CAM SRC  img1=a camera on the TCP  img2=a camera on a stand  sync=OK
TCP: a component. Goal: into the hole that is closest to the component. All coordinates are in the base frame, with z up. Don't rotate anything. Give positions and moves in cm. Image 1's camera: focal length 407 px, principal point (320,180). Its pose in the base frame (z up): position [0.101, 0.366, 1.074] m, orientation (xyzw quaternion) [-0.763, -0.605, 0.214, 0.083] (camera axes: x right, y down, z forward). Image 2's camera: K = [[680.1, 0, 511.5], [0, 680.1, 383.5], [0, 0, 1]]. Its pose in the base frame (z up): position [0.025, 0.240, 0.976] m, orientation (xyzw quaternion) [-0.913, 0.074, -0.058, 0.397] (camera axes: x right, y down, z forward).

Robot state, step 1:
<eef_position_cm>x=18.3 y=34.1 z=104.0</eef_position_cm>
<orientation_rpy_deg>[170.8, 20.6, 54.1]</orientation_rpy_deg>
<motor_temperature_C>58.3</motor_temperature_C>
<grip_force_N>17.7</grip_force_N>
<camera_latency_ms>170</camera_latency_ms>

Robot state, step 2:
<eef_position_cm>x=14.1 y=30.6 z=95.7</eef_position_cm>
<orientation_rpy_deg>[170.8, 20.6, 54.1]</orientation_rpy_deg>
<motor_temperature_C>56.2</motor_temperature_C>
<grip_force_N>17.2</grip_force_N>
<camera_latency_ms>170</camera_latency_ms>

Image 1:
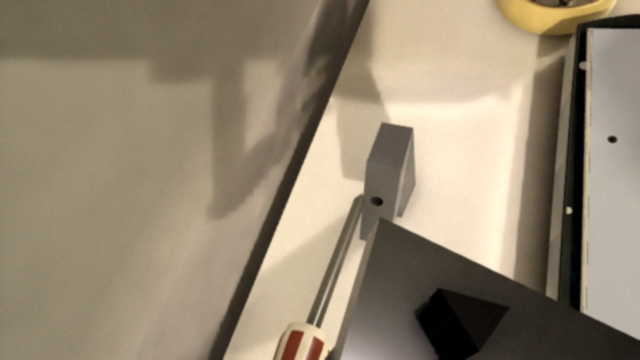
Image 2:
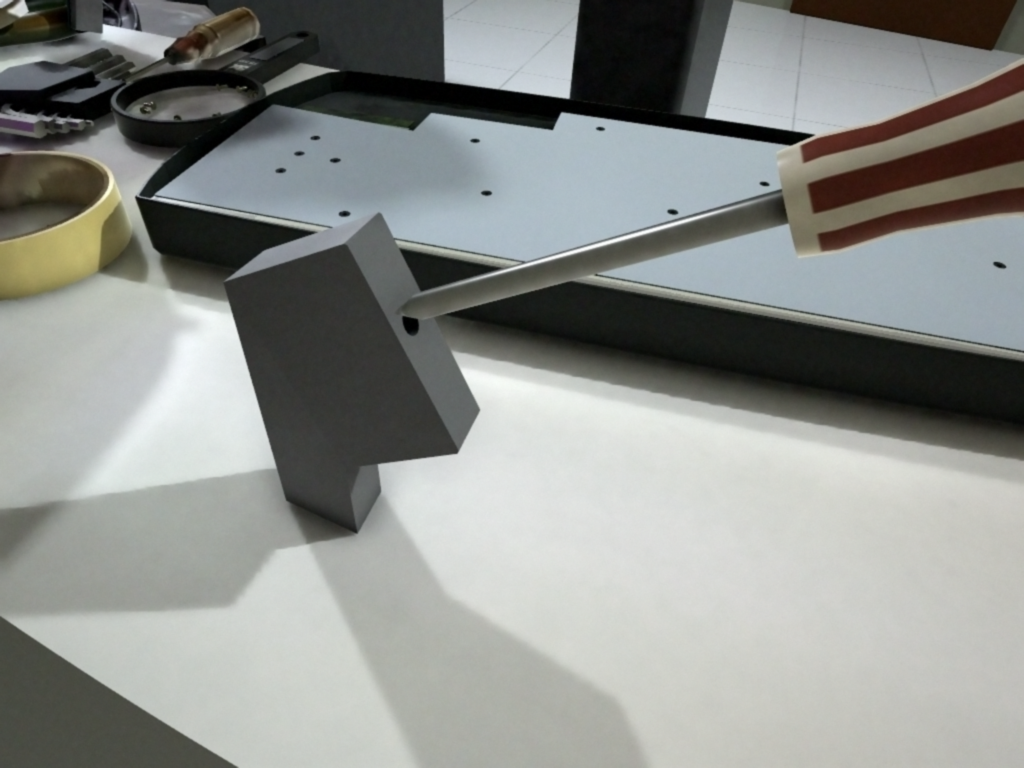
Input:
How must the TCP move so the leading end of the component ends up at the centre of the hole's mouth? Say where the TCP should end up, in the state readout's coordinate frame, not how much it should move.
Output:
x=14.5 y=31.1 z=95.0
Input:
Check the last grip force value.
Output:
17.2 N
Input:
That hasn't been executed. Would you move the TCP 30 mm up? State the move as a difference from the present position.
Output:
x=0.0 y=0.0 z=3.0
